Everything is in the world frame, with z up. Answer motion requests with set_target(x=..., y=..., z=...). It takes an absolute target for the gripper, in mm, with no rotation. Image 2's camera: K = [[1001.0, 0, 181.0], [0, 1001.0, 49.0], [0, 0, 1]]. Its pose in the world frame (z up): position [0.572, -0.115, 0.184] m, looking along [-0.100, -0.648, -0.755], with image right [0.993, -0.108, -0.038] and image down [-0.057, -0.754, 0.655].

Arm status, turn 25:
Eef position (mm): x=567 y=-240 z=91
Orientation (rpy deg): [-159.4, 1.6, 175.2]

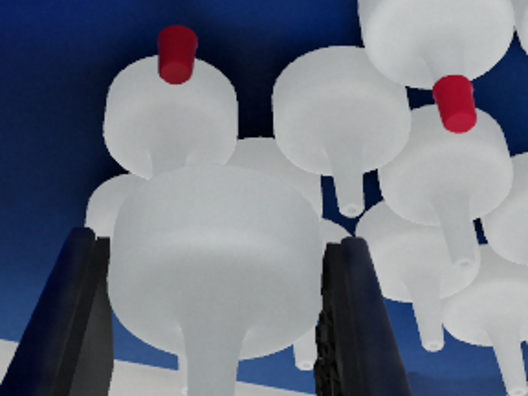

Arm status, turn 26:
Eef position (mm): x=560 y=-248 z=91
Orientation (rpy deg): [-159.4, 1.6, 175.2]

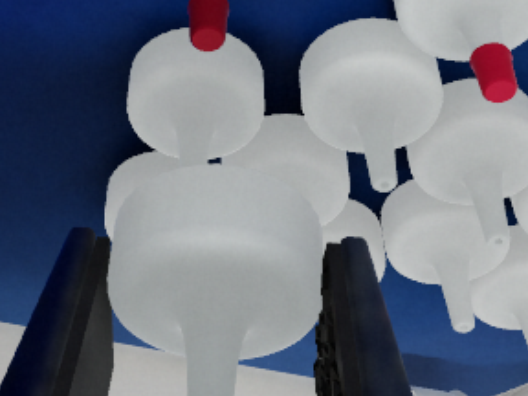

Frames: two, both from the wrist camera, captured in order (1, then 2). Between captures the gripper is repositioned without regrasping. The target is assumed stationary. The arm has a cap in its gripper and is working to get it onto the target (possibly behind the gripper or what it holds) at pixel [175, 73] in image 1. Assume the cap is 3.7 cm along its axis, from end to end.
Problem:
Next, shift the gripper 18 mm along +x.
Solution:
set_target(x=578, y=-248, z=91)
